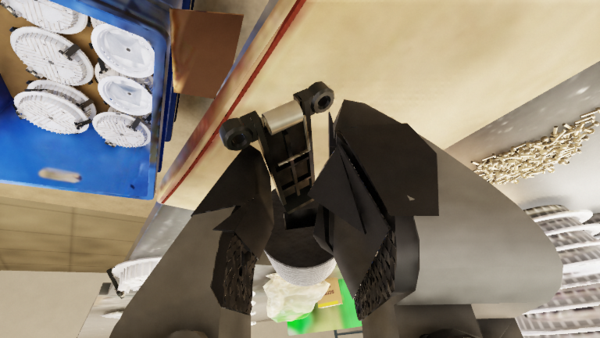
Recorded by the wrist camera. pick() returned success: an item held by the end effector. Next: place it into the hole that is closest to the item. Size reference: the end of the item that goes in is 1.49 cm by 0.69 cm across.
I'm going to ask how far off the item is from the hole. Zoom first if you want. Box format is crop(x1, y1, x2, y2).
crop(200, 80, 400, 280)
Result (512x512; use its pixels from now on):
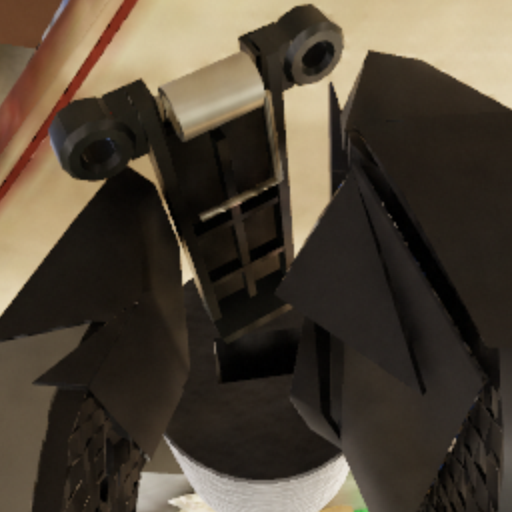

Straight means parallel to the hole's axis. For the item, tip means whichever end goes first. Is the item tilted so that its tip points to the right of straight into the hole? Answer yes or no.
yes

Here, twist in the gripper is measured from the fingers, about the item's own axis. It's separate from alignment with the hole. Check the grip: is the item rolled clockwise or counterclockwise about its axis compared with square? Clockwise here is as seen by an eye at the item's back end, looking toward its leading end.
counterclockwise

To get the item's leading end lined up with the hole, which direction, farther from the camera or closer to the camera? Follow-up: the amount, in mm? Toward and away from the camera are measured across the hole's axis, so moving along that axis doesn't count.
closer, 3.4 mm

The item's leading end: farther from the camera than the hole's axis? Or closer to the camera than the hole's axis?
farther

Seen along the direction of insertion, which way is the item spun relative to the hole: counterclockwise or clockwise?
It's spun counterclockwise.

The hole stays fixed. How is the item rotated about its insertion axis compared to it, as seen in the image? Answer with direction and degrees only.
counterclockwise 21 degrees

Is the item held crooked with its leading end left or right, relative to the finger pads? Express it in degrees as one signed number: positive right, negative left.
-1
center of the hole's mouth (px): (262, 354)
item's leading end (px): (255, 306)
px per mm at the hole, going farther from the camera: 5.4
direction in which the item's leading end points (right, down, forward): [0.09, 0.56, 0.82]
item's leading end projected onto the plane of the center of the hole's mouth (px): (257, 337)
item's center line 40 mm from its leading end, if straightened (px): (244, 129)
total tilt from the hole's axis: 4 deg
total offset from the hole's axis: 3.5 mm
